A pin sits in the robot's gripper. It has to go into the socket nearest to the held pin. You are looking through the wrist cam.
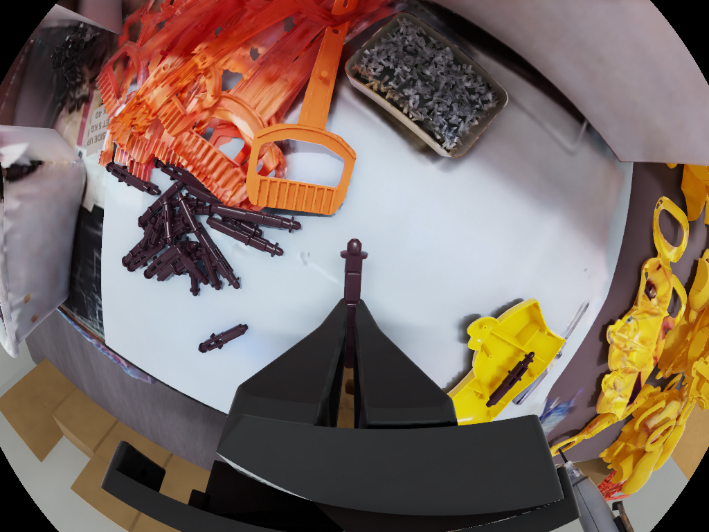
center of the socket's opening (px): x=354, y=386
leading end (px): x=349, y=365
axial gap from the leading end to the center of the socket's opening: 14.9 mm
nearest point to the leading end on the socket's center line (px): x=358, y=366
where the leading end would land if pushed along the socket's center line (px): x=345, y=386
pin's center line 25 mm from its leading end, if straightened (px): x=356, y=324
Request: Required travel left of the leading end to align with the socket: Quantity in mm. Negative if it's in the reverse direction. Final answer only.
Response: -4.7
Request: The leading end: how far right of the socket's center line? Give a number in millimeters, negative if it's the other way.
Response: -4.7
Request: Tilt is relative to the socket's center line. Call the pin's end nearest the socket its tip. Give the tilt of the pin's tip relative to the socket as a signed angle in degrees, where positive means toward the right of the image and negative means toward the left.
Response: +6°
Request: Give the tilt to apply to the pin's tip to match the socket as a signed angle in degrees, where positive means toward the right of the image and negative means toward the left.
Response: -6°
